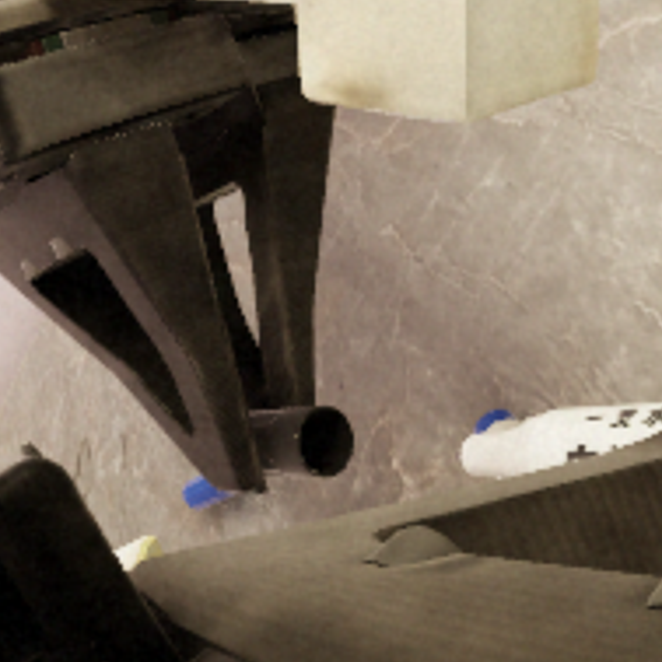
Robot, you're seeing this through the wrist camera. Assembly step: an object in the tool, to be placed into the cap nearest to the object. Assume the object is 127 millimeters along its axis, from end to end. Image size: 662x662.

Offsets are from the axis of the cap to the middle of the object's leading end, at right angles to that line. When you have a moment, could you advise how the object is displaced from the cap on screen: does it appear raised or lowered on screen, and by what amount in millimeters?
Lowered, 3 mm

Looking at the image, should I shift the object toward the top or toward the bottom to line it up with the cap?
Shift it toward the top of the image.

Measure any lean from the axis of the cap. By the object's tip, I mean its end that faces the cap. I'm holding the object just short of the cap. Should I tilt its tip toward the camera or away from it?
Toward the camera.

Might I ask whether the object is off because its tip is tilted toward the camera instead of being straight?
No

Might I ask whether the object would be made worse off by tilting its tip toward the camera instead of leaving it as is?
No

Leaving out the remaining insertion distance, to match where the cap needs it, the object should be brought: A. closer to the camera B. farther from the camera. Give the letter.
A

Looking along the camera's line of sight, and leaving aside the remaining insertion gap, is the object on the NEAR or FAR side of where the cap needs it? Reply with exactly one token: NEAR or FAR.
FAR
